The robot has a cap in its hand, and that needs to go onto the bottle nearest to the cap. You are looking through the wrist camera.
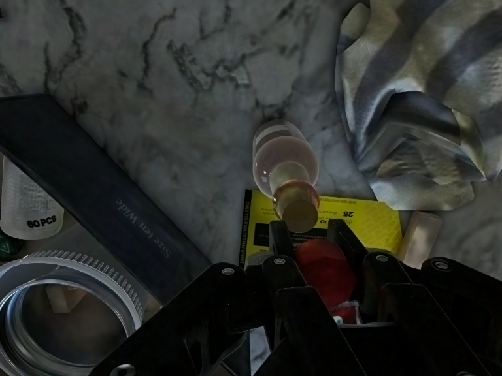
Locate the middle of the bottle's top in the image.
(300, 216)
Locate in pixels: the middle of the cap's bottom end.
(316, 264)
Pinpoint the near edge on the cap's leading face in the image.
(309, 239)
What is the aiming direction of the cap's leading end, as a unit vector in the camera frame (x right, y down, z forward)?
[-0.05, -0.32, 0.95]
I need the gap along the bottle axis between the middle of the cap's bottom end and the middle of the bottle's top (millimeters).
34
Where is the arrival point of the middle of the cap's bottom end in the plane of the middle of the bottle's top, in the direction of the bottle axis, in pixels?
(305, 228)
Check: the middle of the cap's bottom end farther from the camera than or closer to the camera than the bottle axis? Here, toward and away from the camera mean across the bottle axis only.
Farther
